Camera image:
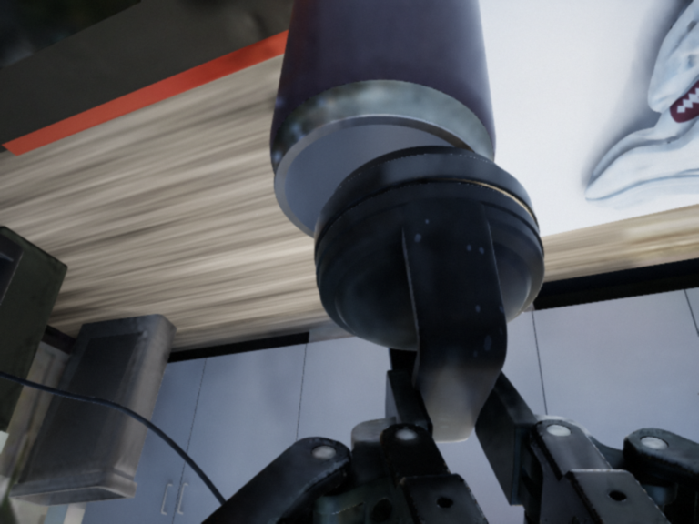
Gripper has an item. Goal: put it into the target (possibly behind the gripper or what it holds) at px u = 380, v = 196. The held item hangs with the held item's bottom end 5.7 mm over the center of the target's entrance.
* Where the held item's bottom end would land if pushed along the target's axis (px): [419, 207]

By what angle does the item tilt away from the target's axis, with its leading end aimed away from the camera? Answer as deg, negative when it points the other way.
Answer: 5

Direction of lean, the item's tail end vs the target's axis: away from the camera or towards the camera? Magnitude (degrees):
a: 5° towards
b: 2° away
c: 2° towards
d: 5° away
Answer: a
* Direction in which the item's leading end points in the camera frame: [-0.03, -0.79, 0.62]

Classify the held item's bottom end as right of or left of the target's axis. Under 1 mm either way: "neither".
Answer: Right

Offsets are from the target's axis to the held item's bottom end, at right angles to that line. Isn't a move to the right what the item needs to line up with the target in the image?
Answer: No
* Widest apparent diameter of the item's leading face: 193 px
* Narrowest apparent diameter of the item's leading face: 128 px
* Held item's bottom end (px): [420, 219]
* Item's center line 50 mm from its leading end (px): [437, 338]

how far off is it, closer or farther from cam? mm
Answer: farther, 6.5 mm

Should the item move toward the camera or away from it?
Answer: toward
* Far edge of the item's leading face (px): [418, 275]
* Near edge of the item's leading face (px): [422, 145]

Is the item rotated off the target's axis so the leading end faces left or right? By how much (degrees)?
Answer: Left, 5°

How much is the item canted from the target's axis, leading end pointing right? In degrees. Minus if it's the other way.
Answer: -5
